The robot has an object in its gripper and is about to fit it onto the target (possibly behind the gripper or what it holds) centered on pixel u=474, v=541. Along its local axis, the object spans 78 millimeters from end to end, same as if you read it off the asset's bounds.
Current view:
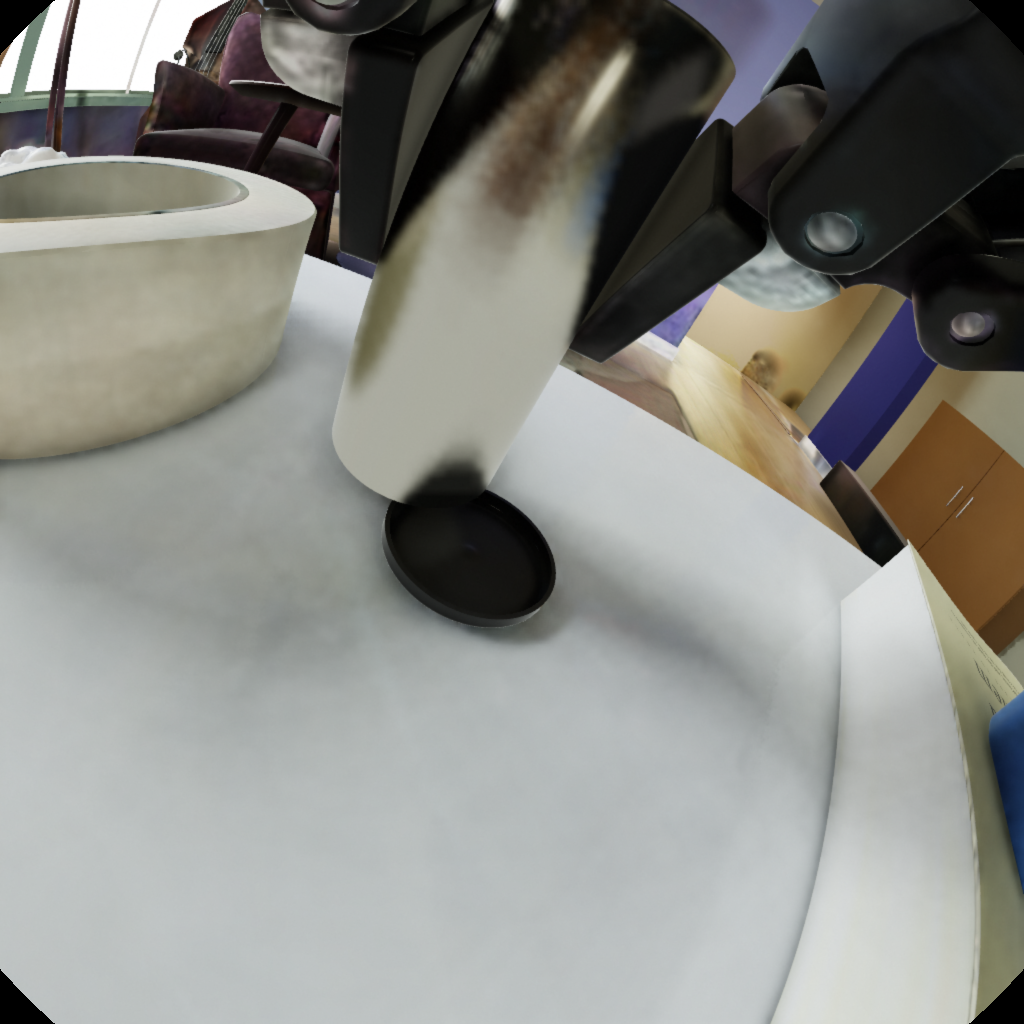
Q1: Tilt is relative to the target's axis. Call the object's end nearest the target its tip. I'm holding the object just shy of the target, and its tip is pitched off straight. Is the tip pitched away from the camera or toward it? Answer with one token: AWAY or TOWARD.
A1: AWAY
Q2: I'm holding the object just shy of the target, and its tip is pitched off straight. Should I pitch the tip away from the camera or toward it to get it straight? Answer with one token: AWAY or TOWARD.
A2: TOWARD
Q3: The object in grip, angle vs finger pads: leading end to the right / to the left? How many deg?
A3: Right, 1°
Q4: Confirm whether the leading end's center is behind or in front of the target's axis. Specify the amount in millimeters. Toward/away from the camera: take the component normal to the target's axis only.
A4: Behind, 11.1 mm
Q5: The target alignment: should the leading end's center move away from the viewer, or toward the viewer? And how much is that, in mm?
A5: Toward, 11.1 mm
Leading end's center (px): (415, 442)
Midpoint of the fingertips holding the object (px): (490, 262)
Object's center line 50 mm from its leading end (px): (532, 183)
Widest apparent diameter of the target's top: 186 px
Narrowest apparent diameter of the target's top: 122 px
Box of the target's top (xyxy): [384, 479, 556, 619]
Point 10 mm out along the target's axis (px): (497, 501)
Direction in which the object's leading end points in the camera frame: [-0.41, 0.63, 0.66]
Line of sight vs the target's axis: 49°
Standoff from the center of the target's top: 6.4 mm
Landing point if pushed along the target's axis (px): (405, 468)
